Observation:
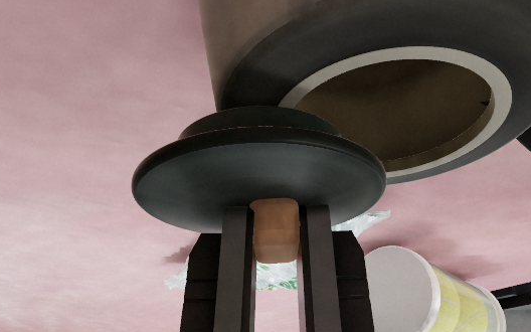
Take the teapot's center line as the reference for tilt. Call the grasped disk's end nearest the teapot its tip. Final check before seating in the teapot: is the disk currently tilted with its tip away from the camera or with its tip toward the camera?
It is tilted with its tip 2° toward the camera.

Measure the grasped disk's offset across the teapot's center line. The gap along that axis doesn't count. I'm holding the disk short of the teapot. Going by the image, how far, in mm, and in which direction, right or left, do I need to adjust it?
32.2 mm, right

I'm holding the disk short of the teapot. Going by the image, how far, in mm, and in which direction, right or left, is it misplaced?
32.2 mm, left

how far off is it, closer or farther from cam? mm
farther, 1.8 mm
